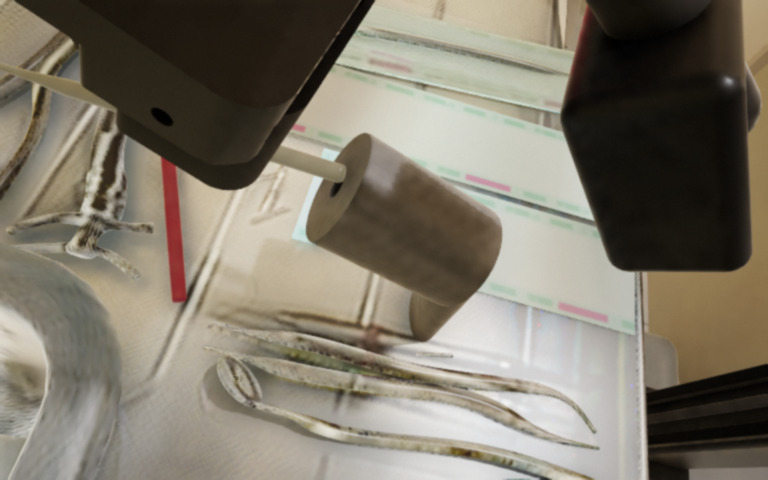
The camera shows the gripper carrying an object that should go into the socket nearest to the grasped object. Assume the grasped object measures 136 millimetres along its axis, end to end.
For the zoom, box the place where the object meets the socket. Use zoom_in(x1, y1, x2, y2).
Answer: zoom_in(250, 100, 390, 240)
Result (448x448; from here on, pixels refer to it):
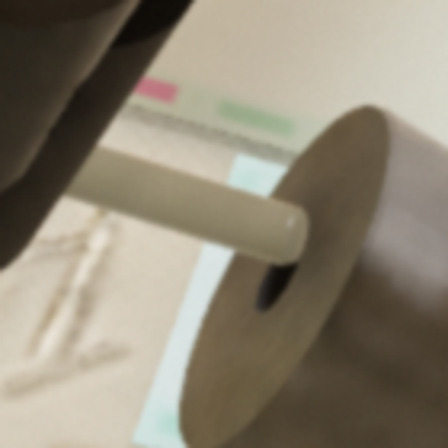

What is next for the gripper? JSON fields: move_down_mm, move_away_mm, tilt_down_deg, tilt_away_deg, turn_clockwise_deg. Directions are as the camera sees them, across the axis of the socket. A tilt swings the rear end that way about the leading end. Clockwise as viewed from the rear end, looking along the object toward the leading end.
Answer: {"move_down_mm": 3.8, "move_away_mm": 7.2, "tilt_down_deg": -11, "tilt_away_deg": -33, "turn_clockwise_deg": 0}

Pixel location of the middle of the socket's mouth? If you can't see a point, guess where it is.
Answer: (278, 276)

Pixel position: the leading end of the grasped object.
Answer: (298, 239)

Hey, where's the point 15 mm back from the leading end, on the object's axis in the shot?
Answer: (142, 189)

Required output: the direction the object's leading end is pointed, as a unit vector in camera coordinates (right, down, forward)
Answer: [0.94, 0.31, -0.15]

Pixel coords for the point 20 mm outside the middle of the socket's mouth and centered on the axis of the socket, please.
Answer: (83, 168)

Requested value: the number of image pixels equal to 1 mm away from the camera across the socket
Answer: 3.1

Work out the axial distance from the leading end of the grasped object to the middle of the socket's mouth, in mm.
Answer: 2.1 mm

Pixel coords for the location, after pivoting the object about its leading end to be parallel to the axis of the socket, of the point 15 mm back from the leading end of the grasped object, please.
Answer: (147, 152)

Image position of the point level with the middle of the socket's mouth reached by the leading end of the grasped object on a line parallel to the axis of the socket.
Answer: (319, 250)

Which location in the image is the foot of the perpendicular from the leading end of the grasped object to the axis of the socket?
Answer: (258, 265)

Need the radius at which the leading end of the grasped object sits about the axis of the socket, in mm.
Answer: 8.2 mm
